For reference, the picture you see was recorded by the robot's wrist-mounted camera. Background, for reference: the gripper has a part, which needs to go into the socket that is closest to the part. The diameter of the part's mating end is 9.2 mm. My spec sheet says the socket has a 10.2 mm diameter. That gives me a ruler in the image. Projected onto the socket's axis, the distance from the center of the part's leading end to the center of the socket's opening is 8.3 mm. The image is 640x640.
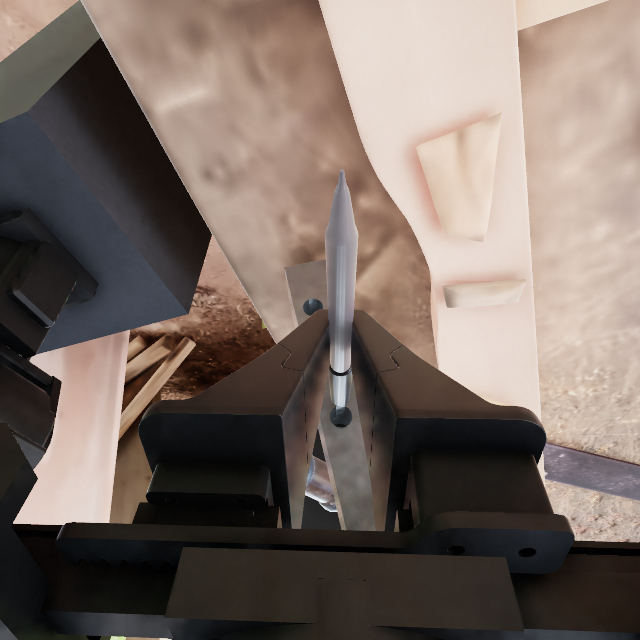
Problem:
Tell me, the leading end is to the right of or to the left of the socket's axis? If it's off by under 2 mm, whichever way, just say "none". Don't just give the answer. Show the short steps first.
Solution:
Leading end at (340, 398), socket at (340, 416)
Gap along the axis ≈ 8.3 mm
Pushed straight in, it lands at (339, 404)
Its miss has a component of 1.7 px left
Scale that way ≈ 2.19 px/mm
Offset = 1.7 / 2.19 = 0.8 mm
So: none
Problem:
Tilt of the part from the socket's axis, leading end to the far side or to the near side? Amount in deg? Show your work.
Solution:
If it were straight, the part would be seen about 20° from end-on
It's seen about 17° from end-on
Its tail end leans 20 - 17 = 3° to the near side, so its leading end points to the far side
So: 3° to the far side
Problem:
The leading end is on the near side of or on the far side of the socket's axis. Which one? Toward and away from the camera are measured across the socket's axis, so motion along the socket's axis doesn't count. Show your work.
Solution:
Leading end at (340, 398), socket at (340, 416)
Gap along the axis ≈ 8.3 mm
Pushed straight in, it lands at (339, 404)
Its miss has a component of 12.0 px to the far side
Scale that way ≈ 2.1 px/mm
Offset = 12.0 / 2.1 = 5.7 mm
So: Far side
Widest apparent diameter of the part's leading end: 19 px
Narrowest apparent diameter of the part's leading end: 18 px
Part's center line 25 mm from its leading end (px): (340, 379)
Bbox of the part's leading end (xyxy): [330, 389, 349, 407]
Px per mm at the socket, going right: 2.2
